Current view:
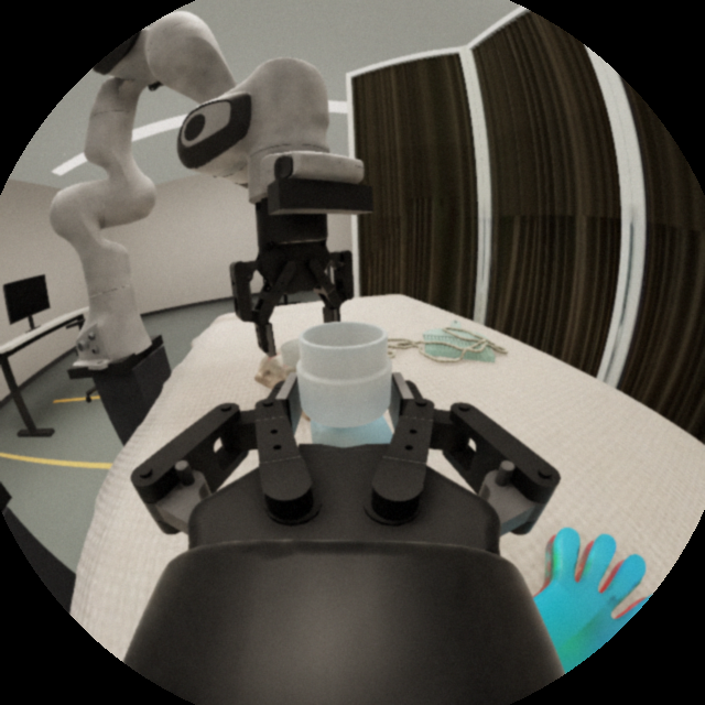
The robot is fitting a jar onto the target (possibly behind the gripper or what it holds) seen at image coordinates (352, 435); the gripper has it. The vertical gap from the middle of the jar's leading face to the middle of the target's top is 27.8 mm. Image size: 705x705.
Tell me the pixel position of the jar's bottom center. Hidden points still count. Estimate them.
(345, 402)

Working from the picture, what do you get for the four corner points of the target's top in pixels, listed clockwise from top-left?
(310, 418), (380, 408), (403, 453), (315, 468)

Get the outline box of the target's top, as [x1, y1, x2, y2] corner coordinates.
[310, 408, 403, 468]

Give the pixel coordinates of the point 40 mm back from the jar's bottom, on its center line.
(343, 334)

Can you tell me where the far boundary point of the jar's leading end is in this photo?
(344, 381)

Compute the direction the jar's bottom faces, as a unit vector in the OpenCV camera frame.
[0.02, 0.93, 0.36]

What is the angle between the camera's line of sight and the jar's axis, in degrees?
58°

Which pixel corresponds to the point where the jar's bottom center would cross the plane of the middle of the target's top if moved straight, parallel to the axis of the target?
(348, 439)

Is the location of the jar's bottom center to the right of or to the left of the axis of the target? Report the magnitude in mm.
Left, 2.7 mm

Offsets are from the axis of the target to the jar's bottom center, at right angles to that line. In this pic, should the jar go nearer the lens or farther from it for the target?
Farther

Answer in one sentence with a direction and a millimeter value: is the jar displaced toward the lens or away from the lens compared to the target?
It is displaced 3.2 mm toward the lens.

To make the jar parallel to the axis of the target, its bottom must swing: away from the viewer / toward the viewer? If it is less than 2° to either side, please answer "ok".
ok
